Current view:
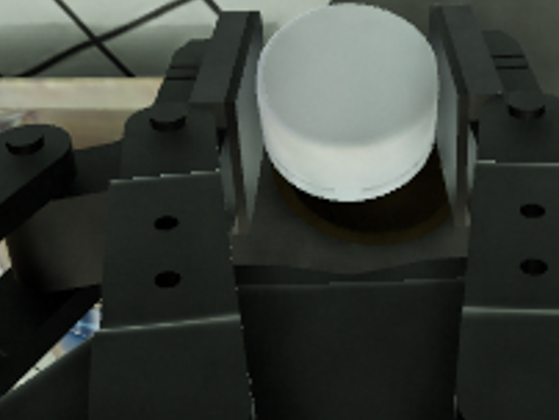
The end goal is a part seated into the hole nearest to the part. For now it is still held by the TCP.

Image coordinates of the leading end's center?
(349, 126)

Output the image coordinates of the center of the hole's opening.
(370, 160)

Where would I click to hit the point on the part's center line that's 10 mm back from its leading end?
(347, 93)

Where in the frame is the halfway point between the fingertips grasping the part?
(347, 74)

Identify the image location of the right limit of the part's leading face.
(435, 133)

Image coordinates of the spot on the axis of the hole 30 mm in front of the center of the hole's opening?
(387, 52)

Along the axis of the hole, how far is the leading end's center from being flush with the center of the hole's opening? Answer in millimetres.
13.0 mm

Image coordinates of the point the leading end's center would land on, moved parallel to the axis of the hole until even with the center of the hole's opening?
(344, 169)

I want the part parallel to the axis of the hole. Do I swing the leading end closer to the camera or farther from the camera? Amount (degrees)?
7 deg closer

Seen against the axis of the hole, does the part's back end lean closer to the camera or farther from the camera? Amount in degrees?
7 deg closer

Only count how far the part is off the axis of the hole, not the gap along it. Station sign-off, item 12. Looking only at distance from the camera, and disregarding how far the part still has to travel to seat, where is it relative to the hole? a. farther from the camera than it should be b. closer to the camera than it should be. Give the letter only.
b

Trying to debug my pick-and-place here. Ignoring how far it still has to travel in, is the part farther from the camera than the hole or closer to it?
Closer

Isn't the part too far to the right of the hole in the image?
No

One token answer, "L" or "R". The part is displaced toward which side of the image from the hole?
L

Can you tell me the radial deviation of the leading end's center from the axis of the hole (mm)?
5.6
